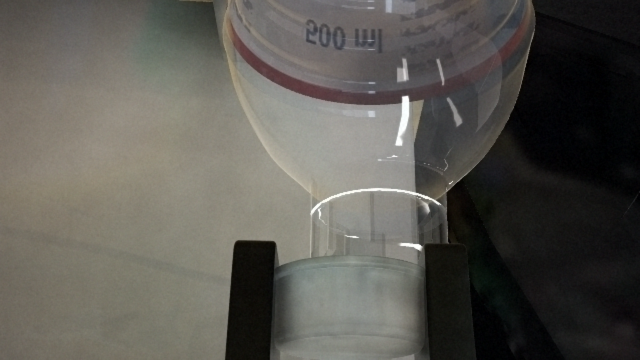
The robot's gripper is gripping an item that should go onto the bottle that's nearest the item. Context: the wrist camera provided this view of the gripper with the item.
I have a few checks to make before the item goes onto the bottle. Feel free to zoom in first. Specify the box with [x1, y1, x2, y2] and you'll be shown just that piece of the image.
[160, 60, 460, 360]
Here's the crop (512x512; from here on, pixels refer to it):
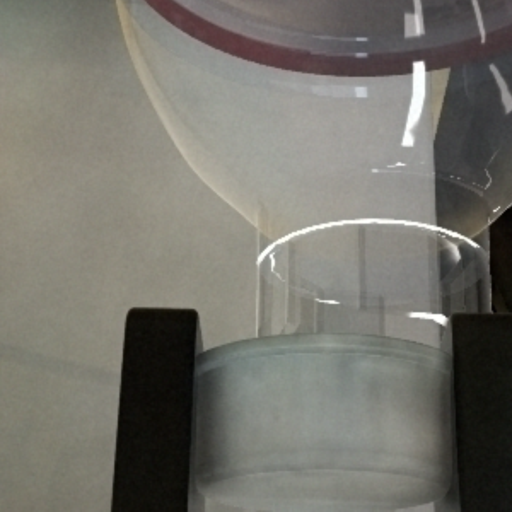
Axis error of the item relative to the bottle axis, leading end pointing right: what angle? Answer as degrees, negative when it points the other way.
-1
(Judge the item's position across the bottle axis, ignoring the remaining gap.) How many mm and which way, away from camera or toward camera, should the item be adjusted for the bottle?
1.9 mm away from the camera.
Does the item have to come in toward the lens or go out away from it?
out
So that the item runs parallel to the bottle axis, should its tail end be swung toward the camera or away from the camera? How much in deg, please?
Toward, 1 degree
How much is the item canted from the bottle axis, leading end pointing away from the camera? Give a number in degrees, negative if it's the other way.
-1
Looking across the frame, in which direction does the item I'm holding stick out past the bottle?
To the left.
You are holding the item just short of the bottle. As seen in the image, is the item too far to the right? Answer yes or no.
No
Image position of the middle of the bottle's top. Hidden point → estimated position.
(373,342)
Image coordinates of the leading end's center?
(323,373)
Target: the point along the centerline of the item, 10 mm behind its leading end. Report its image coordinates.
(324,469)
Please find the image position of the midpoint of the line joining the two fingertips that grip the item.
(324,344)
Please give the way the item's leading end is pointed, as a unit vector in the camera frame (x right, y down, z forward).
[0.01, -0.92, 0.40]
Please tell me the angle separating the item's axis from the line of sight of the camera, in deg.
74 degrees
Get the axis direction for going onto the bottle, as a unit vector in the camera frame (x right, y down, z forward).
[0.02, -0.91, 0.41]
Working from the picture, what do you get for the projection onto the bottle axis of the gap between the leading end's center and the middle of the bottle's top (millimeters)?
4.1 mm
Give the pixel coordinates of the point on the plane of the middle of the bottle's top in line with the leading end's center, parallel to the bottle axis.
(323,336)
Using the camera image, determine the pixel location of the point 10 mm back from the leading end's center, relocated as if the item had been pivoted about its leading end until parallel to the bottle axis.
(322,469)
